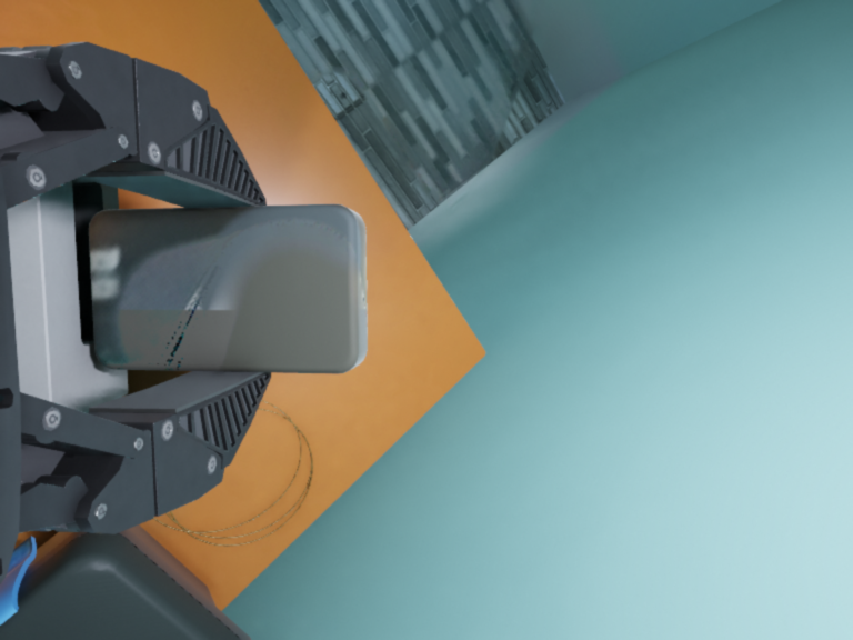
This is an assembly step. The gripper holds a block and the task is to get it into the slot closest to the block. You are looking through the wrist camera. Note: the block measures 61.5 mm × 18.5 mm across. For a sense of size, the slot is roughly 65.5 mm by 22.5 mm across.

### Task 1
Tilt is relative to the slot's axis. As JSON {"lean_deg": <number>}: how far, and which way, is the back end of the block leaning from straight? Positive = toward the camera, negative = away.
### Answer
{"lean_deg": 16}

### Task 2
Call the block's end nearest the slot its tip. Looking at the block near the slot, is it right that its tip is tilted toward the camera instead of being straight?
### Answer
No

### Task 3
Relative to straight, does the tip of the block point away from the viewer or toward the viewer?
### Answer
away

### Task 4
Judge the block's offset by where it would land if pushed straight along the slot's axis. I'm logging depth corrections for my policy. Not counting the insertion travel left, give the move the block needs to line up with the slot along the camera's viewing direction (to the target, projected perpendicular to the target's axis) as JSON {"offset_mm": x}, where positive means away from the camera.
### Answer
{"offset_mm": 2}

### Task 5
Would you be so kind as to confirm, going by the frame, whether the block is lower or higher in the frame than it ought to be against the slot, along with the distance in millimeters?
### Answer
Lower, 11 mm

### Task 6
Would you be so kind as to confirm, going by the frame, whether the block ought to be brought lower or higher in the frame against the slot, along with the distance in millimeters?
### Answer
Higher, 11 mm

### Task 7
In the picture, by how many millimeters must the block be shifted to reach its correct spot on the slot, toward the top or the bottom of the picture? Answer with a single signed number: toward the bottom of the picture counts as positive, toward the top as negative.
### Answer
-11 mm
